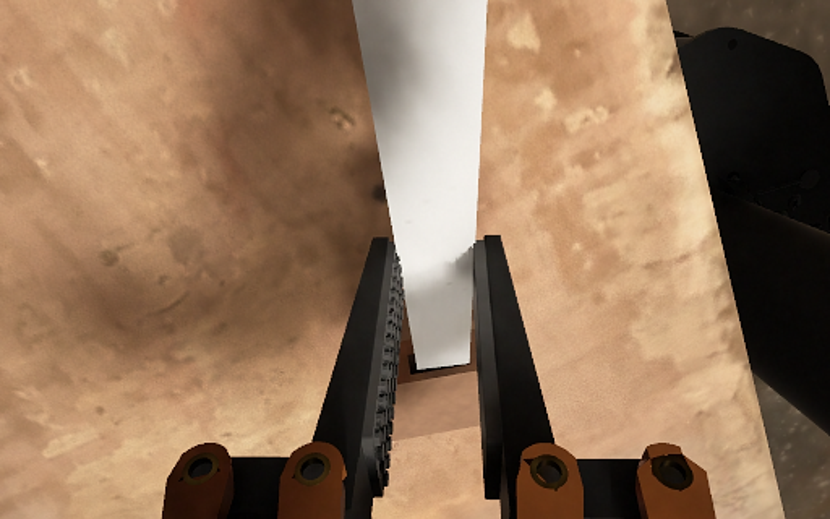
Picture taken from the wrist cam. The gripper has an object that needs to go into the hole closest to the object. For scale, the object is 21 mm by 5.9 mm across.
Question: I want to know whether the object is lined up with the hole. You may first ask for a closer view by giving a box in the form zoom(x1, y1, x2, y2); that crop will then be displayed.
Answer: zoom(330, 160, 620, 450)
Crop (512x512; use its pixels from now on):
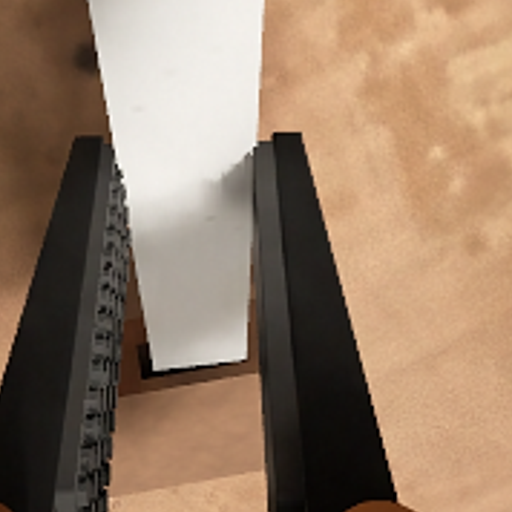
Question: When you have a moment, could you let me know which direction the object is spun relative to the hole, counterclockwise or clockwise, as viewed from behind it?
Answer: Clockwise
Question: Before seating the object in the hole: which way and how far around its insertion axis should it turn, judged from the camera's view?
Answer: counterclockwise 4°
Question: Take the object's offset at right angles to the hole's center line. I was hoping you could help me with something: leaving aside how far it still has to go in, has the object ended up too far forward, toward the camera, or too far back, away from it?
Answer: forward
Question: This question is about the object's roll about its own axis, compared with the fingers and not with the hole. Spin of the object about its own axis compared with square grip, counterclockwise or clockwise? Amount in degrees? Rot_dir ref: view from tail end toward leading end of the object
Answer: 7 degrees counterclockwise
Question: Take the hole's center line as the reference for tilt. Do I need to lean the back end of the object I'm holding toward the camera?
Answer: No.
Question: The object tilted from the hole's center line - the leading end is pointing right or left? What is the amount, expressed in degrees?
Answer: 0 degrees
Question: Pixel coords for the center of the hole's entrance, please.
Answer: x=191, y=352
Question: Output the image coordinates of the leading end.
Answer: x=198, y=352
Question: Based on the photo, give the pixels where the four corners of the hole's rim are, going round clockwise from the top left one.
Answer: x=135, y=344, x=239, y=326, x=249, y=361, x=141, y=380
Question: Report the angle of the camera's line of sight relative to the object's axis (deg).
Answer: 21
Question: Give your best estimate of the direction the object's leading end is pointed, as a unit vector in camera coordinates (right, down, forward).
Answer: [0.07, 0.52, 0.85]
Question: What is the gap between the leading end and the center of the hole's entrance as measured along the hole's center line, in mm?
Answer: 4
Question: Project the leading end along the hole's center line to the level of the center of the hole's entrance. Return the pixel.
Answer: x=199, y=362
